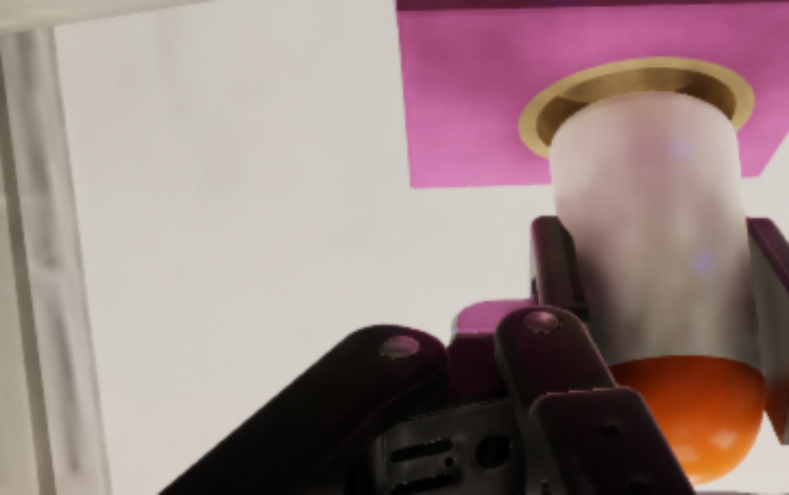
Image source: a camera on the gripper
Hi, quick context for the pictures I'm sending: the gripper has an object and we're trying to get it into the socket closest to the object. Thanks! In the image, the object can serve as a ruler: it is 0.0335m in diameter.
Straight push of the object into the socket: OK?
No. Swing the object's rear end 6° further from the camera, pivoting on its leading end. Then guide it straight in.
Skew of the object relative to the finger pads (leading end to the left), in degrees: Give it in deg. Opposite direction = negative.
0
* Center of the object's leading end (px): [640, 138]
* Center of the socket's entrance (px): [635, 119]
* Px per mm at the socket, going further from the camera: 2.5
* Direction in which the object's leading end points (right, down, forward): [-0.01, -0.83, 0.55]
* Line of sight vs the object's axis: 57°
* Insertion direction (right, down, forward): [-0.05, -0.88, 0.46]
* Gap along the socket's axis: 3.8 mm
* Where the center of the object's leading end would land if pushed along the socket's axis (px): [637, 119]
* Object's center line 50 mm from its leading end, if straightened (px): [680, 419]
